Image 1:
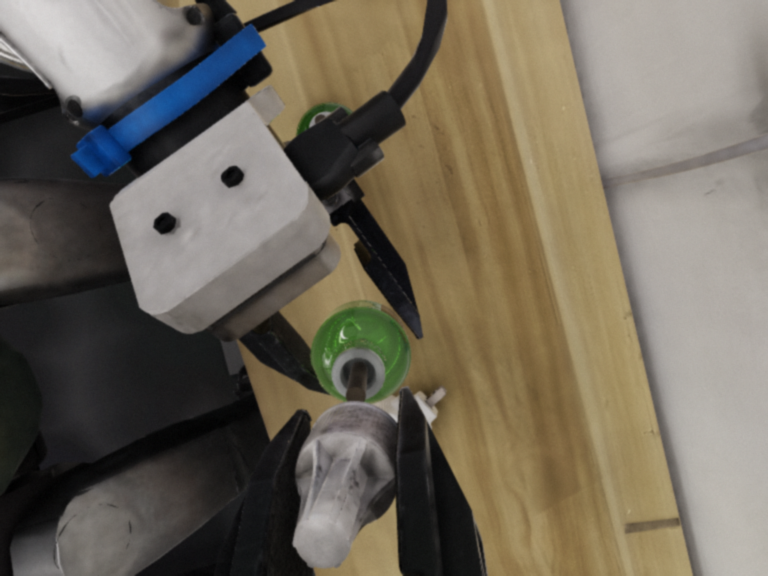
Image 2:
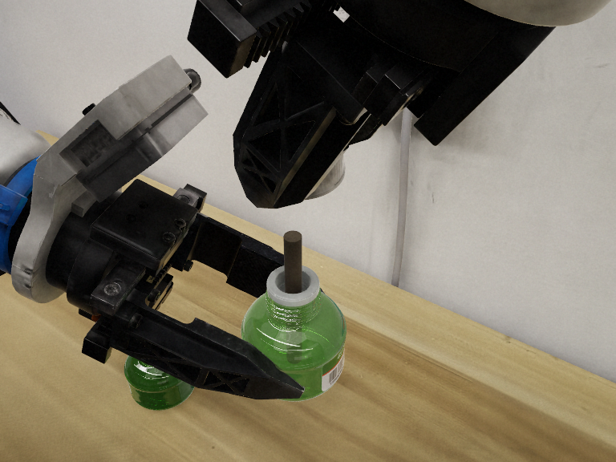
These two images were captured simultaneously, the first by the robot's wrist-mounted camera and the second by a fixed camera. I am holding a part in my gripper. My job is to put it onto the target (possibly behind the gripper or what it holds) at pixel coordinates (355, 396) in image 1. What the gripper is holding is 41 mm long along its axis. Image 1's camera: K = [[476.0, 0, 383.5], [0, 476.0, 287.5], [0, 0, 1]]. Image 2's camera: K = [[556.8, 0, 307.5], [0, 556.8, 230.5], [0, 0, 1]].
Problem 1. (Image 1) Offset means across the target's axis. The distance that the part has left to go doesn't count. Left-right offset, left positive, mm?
-2.0 mm

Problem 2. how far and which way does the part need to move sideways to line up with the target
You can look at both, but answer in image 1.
2.0 mm left

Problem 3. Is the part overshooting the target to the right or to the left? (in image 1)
right

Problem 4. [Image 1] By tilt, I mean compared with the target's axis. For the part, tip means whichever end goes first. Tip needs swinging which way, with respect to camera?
Away from the camera.

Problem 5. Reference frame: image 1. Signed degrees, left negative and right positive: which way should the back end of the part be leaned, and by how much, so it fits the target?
+8°

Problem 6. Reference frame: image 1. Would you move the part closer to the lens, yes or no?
Yes

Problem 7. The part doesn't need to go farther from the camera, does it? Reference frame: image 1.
No, it doesn't.

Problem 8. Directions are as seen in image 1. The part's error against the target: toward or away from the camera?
Away
